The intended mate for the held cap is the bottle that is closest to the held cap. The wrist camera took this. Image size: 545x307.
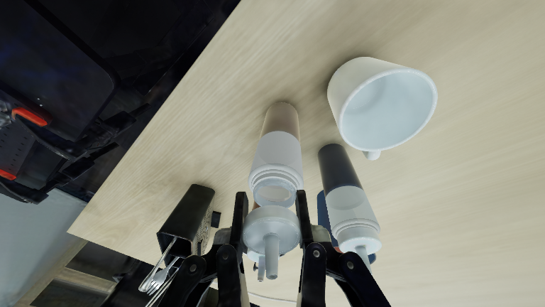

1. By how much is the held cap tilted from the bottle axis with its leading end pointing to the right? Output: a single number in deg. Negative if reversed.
-5

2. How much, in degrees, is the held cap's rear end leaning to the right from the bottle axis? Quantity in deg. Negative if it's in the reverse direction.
+5

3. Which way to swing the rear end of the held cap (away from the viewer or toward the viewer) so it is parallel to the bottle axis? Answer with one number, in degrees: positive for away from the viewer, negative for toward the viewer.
+10

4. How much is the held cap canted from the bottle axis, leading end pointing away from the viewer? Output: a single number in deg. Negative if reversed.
+10

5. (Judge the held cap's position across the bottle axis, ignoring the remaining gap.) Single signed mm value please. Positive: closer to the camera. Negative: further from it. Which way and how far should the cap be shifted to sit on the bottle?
4
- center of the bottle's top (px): (274, 198)
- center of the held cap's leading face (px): (271, 225)
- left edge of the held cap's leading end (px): (243, 224)
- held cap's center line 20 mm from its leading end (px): (271, 252)
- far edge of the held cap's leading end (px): (270, 242)
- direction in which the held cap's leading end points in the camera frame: [-0.01, -0.47, 0.88]
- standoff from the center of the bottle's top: 21 mm
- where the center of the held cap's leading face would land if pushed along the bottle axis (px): (273, 201)
